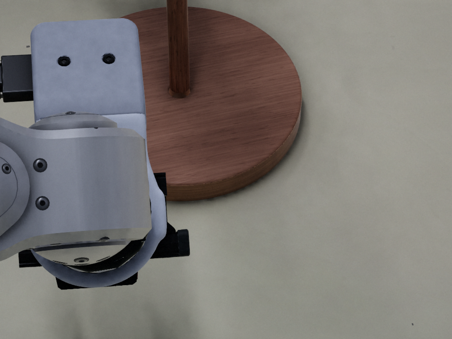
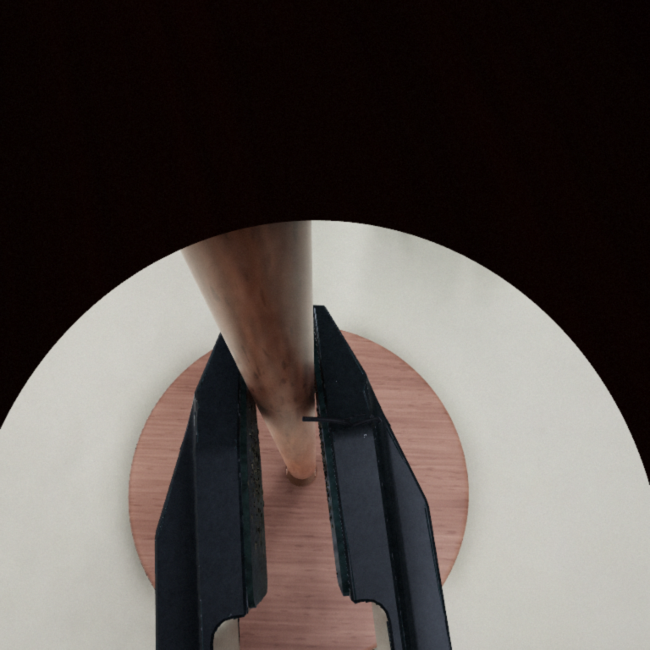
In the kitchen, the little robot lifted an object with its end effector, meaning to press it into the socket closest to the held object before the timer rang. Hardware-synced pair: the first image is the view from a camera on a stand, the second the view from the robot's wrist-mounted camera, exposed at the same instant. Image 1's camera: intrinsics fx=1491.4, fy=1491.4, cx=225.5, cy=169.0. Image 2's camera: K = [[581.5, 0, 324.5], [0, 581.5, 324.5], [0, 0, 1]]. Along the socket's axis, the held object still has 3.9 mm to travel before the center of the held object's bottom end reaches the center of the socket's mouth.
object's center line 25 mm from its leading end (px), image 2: (300, 458)
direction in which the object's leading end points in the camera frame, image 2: [-0.01, 0.33, 0.94]
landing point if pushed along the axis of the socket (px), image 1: (179, 92)
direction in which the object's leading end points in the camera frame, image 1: [0.01, 0.77, 0.64]
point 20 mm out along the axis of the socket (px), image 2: (301, 457)
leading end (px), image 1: (179, 87)
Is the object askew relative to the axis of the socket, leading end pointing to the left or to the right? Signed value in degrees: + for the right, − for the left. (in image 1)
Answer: 1.4
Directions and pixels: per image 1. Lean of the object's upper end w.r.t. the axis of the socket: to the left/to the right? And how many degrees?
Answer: left, 1.4 degrees
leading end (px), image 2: (301, 464)
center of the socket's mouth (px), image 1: (179, 90)
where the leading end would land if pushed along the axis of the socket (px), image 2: (301, 467)
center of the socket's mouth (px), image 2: (300, 471)
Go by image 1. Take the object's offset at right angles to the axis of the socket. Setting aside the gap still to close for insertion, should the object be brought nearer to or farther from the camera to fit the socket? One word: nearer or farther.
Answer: farther
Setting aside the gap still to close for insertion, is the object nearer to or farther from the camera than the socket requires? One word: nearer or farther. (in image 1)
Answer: nearer
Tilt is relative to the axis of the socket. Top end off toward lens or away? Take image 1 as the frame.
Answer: away
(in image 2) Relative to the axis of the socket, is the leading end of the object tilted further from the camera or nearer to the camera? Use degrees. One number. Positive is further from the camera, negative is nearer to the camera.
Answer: 10.2
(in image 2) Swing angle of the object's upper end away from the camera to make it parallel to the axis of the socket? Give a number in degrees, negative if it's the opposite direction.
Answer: 10.2
